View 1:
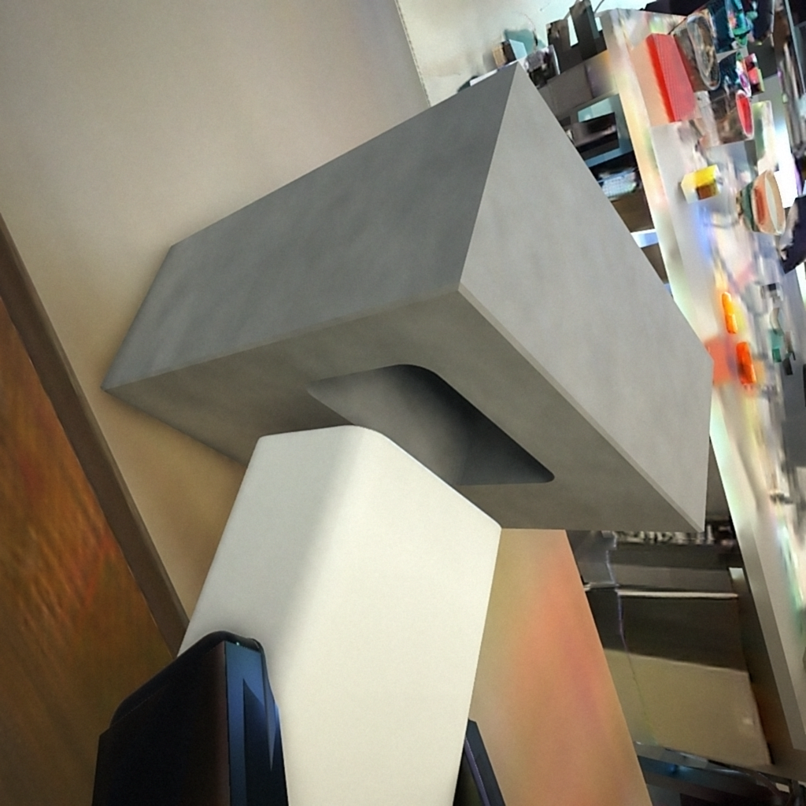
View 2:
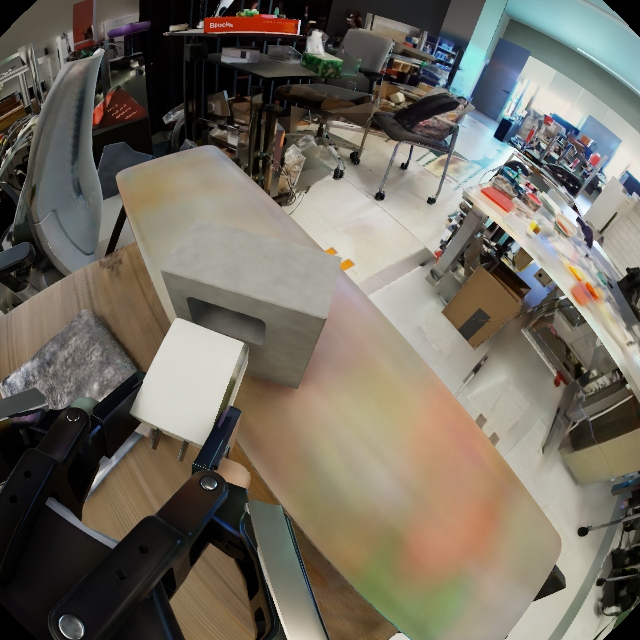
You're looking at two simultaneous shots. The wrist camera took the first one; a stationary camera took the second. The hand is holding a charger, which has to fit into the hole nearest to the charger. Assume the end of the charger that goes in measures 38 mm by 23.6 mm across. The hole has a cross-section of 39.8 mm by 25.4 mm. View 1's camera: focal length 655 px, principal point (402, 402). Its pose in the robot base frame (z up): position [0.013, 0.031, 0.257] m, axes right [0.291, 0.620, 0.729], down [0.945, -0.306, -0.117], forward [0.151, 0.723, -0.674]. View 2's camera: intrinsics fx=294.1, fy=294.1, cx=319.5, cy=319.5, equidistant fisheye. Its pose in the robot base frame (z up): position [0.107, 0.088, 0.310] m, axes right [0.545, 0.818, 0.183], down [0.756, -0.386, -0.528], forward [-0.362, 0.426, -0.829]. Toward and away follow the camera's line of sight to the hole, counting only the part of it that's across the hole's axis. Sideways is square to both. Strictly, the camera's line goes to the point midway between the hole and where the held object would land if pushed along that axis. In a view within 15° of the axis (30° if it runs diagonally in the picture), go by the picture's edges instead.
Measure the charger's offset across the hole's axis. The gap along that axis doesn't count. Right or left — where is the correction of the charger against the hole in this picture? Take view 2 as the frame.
Right

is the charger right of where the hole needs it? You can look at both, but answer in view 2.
no

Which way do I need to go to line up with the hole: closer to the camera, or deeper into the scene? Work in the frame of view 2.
Closer to the camera.

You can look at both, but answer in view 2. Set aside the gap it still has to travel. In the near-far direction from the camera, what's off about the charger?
It's too far from the camera.

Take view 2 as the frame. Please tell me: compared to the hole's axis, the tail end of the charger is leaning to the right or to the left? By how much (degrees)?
0.7° left

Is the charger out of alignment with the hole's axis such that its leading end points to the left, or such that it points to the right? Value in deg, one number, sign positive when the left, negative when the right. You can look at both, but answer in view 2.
-0.7

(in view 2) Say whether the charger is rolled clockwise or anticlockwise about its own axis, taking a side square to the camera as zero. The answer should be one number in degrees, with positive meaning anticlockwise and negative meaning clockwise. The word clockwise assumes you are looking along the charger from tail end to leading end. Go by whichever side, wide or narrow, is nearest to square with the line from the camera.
+15.6

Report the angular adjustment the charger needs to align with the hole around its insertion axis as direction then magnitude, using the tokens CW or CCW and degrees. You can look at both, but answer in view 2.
CCW 2.3

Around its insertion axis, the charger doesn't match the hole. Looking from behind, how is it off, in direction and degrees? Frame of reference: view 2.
Clockwise by 2.3°

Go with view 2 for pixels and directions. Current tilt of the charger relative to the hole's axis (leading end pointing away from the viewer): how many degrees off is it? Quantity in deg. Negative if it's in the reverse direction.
+0.7

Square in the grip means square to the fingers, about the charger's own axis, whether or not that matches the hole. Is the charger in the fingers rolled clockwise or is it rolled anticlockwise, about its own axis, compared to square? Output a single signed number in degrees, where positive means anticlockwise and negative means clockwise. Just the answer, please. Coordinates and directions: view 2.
-1.3
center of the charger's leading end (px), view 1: (387, 483)
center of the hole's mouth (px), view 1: (435, 435)
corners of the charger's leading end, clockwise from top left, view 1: (249, 433), (366, 420), (513, 528), (402, 526)
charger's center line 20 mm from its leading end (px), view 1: (352, 614)
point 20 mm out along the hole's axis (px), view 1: (404, 556)
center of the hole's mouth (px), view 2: (225, 322)
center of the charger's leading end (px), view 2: (212, 341)
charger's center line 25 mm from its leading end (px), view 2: (191, 387)
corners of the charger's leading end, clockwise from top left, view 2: (173, 315), (249, 342), (248, 363), (181, 339)
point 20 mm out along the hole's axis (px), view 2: (209, 358)
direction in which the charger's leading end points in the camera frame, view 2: [0.22, -0.79, 0.57]
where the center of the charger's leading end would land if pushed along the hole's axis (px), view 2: (219, 324)
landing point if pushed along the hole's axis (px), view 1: (403, 427)
